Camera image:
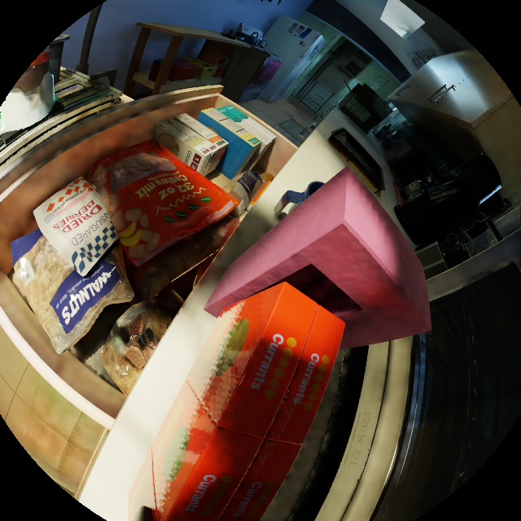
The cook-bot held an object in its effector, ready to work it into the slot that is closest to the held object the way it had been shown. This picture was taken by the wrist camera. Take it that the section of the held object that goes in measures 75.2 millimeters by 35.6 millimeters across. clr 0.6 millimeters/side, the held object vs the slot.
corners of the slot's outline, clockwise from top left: (228, 306), (311, 263), (363, 309), (270, 332)
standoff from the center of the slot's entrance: 5.2 mm
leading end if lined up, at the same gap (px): (281, 317)

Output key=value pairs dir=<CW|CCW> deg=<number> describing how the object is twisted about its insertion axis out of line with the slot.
dir=CCW deg=3
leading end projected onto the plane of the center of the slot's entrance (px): (274, 306)
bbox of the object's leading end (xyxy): [223, 280, 346, 331]

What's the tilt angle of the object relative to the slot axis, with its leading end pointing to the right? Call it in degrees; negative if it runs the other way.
2

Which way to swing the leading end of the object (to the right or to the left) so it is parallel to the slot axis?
left

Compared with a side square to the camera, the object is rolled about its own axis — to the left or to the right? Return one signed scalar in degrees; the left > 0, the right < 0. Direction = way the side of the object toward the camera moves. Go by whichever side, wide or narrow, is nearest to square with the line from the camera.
-25
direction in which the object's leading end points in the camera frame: [0.39, -0.76, 0.51]

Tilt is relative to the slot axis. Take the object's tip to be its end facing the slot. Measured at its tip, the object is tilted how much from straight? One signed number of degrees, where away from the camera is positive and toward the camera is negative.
-6°

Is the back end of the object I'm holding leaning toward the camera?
No.
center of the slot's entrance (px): (284, 309)
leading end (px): (271, 314)
